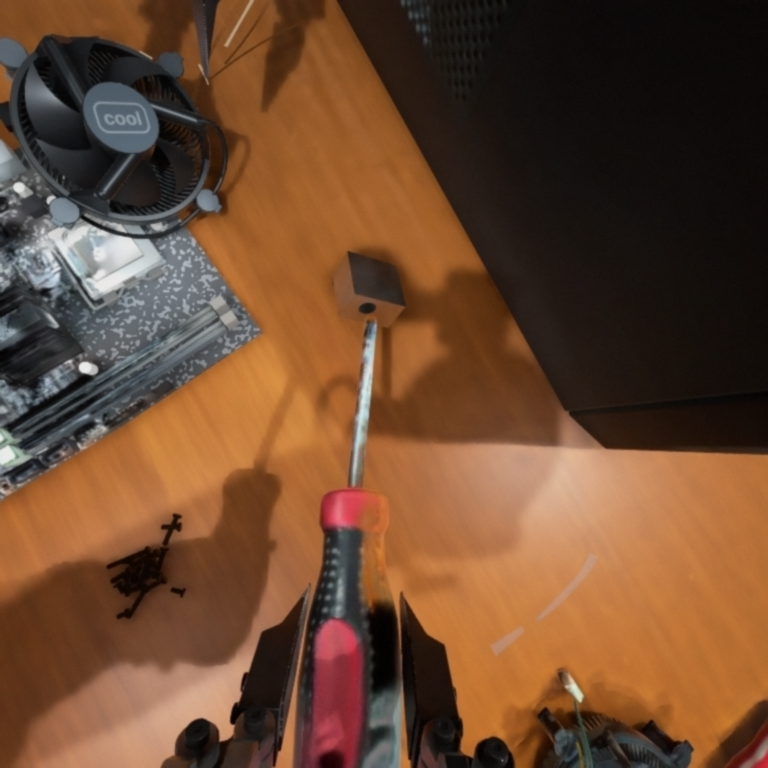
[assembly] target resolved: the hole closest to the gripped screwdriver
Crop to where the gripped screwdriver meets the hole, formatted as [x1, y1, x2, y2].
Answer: [290, 240, 430, 380]
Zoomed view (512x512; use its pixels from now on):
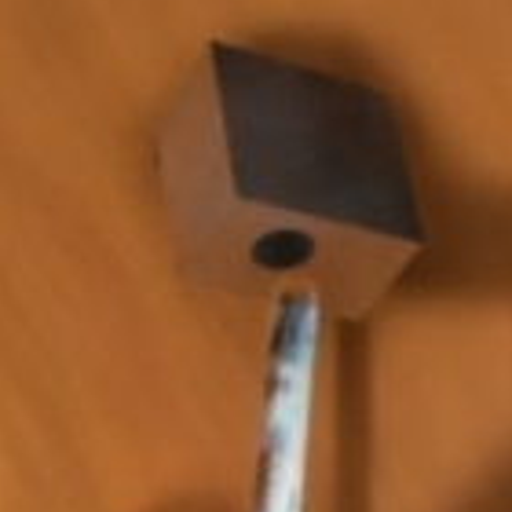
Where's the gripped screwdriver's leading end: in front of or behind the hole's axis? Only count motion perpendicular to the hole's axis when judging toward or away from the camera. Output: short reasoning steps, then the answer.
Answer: Leading end at [295, 284], hole at [282, 249]
Gap along the axis ≈ 18.1 mm
Pushed straight in, it lands at [278, 192]
Its miss has a component of 57.5 px toward the viewer
Scale that way ≈ 4.21 px/mm
Offset = 57.5 / 4.21 = 13.7 mm
Answer: In front
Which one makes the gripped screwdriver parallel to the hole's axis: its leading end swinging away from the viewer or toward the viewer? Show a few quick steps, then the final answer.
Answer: If it were straight, the gripped screwdriver would be seen about 52° from end-on
It's seen about 55° from end-on
Its back end leans 55 - 52 = 3° away from the viewer, so its leading end points toward the viewer
Answer: Away
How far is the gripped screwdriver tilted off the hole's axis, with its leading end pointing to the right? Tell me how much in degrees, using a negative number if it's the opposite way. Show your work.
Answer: Leading end at [295, 284]
30 mm back along its center line: [288, 461]
If it were straight, that would be at [326, 453]
The difference has a component of 38.9 px to the left
At about 7.2 px/mm, that's 38.9 / 7.2 = 5.4 mm
Its back end leans asin(5.4 / 30) = 10° that way, so its leading end points to the right
Answer: 10
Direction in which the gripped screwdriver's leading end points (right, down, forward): [0.02, -0.89, 0.45]
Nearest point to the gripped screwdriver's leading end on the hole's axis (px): [299, 339]
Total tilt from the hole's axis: 11°
